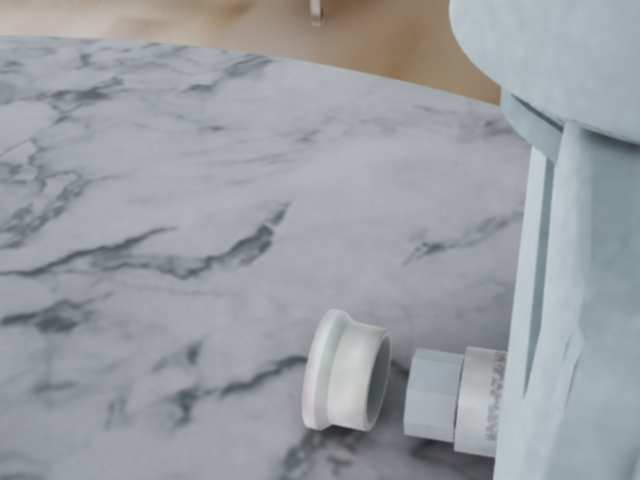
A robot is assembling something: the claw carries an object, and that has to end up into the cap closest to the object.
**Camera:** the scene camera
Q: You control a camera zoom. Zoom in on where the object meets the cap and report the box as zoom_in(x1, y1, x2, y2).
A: zoom_in(330, 250, 560, 480)
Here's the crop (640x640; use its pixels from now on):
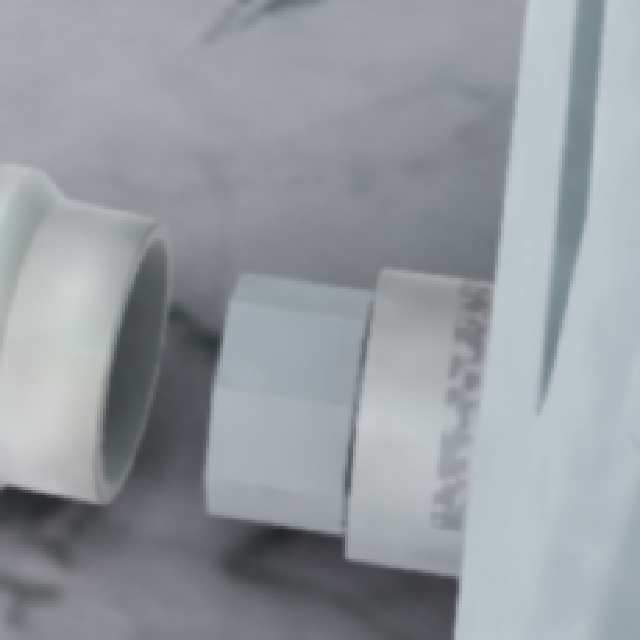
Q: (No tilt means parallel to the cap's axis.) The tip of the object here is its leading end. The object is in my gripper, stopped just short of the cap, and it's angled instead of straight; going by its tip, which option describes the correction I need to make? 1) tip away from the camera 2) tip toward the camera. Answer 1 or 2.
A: 1
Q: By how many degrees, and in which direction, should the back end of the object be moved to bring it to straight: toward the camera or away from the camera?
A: 3°, toward the camera
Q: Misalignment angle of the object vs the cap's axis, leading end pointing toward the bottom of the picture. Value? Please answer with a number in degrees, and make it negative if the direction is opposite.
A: 4
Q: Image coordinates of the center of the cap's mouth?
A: [135, 362]
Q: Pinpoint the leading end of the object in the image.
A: [224, 391]
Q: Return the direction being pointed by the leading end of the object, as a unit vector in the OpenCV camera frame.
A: [-0.97, -0.12, 0.20]
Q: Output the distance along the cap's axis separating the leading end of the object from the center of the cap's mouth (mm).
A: 9.1 mm
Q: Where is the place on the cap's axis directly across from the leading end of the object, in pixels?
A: [224, 380]
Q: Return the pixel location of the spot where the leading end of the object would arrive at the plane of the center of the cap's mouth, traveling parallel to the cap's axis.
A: [135, 372]
